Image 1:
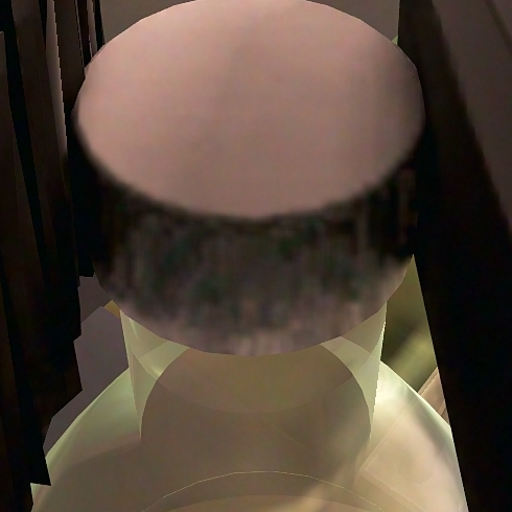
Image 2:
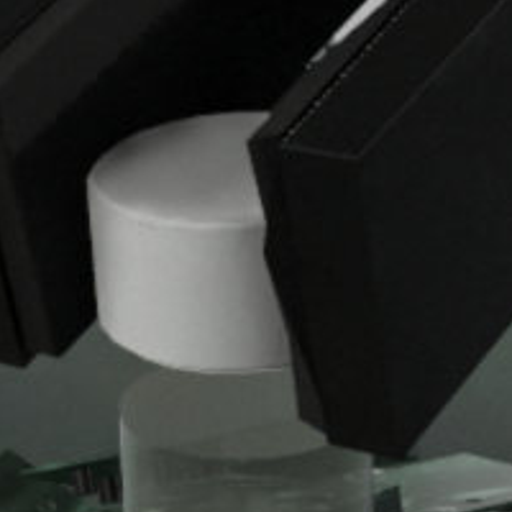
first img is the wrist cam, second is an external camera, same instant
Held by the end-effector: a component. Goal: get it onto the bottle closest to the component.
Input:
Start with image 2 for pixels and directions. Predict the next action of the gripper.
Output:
It's lined up and straight, so slide it straight on.
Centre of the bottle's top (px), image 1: (253, 294)
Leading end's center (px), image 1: (251, 229)
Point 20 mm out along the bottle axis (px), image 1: (250, 119)
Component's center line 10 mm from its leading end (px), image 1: (251, 133)
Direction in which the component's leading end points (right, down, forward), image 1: [-0.02, 0.76, 0.65]
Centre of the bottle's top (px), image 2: (244, 403)
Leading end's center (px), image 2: (244, 313)
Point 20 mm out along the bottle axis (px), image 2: (238, 186)
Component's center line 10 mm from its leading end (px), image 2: (237, 205)
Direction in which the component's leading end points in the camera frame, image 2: [0.08, 0.89, 0.44]
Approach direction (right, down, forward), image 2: [0.05, 0.91, 0.42]
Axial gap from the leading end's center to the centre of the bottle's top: 8.4 mm
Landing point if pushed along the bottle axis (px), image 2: (246, 402)
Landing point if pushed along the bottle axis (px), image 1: (253, 296)
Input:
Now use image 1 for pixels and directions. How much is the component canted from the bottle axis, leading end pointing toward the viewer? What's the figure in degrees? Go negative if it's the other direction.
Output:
2
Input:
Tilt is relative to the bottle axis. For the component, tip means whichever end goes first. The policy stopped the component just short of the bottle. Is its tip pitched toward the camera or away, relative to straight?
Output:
Its tip is pitched toward the camera.
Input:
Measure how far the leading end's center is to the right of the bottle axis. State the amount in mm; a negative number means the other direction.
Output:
-0.1
